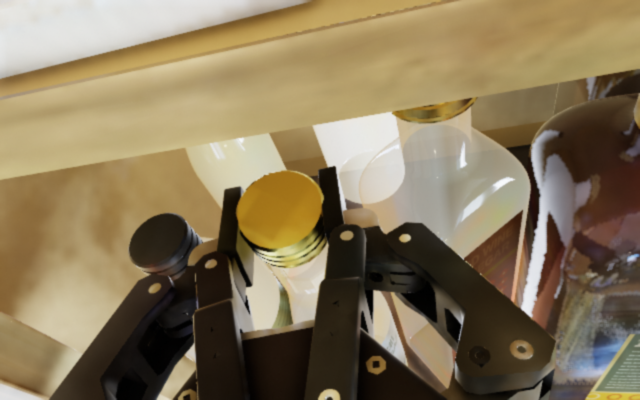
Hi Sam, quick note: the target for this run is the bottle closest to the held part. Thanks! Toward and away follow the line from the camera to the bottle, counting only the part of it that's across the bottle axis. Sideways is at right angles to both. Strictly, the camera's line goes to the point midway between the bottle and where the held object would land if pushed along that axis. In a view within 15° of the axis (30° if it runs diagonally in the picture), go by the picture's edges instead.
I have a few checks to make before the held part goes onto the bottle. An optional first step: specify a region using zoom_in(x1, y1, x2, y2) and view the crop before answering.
zoom_in(230, 170, 380, 320)
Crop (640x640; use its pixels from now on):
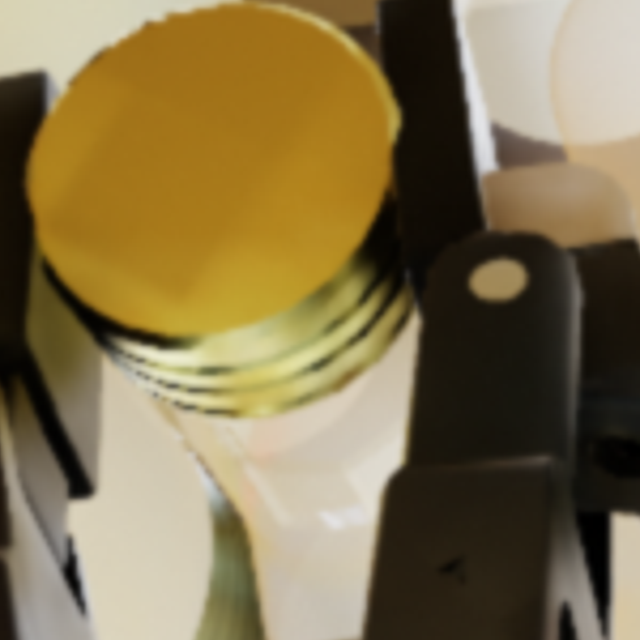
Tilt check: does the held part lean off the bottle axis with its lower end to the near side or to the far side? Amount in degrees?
Far side, 9.6°
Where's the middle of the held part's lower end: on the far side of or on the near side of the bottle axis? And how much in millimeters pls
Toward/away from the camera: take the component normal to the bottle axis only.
Near side, 2.0 mm
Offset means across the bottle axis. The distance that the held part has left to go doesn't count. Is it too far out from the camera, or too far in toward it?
Too far in toward the camera, 2.0 mm.
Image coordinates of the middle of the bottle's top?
x=317, y=350
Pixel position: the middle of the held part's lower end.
x=256, y=248
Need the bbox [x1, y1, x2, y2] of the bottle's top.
[169, 222, 469, 490]
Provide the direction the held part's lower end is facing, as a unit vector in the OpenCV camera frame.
[0.18, 0.47, 0.87]
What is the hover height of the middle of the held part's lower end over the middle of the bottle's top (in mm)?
22.6 mm
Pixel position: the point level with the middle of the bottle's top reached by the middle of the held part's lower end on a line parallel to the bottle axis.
x=322, y=366
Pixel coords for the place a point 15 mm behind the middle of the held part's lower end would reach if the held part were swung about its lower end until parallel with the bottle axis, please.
x=205, y=157
